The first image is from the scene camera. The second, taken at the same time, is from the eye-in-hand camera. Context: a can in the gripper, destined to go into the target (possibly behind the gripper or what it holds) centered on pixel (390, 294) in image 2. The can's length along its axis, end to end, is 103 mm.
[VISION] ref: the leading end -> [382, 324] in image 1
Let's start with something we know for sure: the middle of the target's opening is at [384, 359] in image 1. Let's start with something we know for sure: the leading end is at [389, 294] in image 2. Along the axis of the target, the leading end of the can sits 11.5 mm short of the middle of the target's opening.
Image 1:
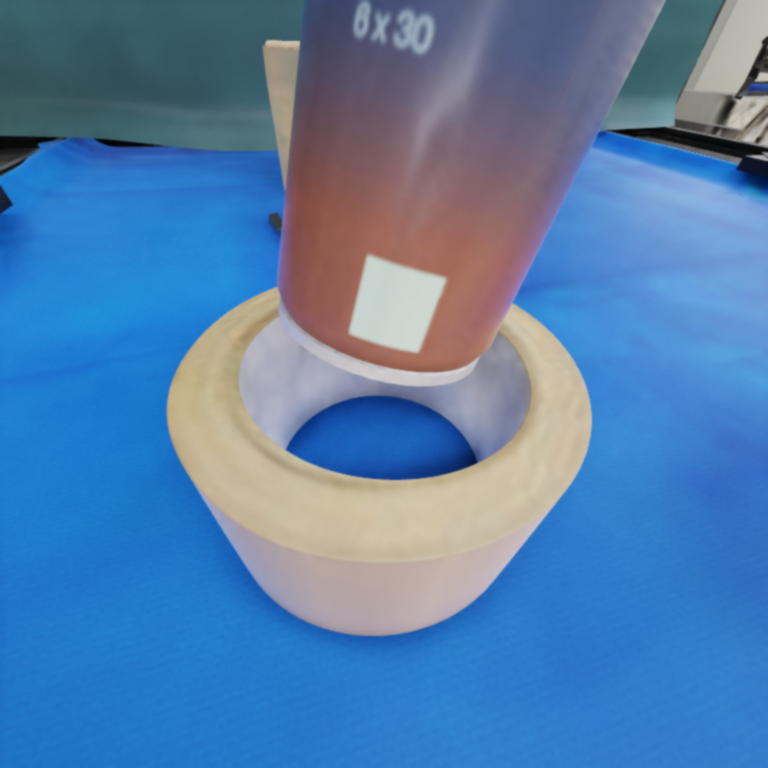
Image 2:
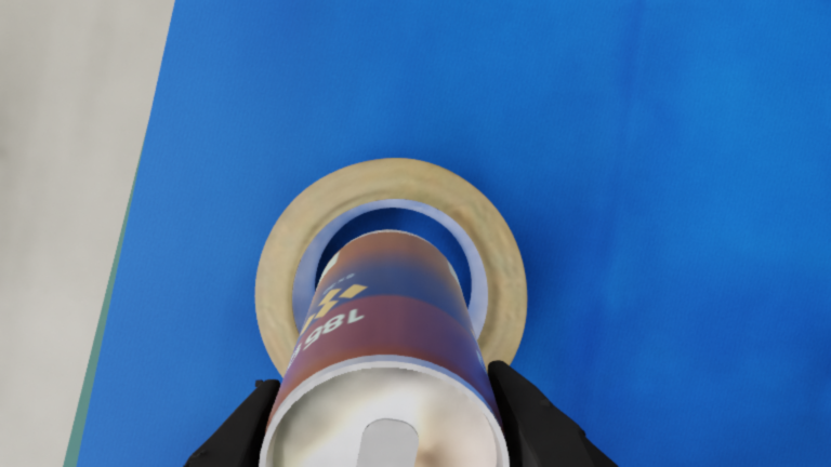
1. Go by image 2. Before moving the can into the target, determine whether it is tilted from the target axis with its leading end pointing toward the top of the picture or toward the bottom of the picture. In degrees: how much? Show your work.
Leading end at [389, 294]
50 mm back along its center line: [388, 356]
If it were straight, that would be at [385, 309]
The difference has a component of 47.4 px toward the bottom of the picture
At about 3.46 px/mm, that's 47.4 / 3.46 = 13.7 mm
Its tail end leans asin(13.7 / 50) = 16° that way, so its leading end points toward the top of the picture
=> up, 16°
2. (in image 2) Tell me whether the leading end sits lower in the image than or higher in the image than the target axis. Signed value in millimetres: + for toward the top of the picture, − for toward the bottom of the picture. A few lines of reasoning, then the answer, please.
Leading end at [389, 294], target at [390, 294]
Gap along the axis ≈ 11.5 mm
Pushed straight in, it lands at [390, 292]
Its miss has a component of 2.6 px toward the top of the picture
Scale that way ≈ 2.55 px/mm
Offset = 2.6 / 2.55 = 1.0 mm
=> +1.0
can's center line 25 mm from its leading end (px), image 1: [413, 220]
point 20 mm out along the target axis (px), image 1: [387, 293]
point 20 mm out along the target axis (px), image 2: [388, 299]
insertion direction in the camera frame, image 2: [-0.02, 0.02, 1.00]
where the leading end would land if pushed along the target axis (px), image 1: [381, 359]
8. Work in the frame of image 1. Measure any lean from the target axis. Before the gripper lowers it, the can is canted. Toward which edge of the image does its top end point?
Right
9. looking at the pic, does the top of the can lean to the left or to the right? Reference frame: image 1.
right
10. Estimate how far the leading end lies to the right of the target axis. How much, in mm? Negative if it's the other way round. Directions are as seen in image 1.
-1.0
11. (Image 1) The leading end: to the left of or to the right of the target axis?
left
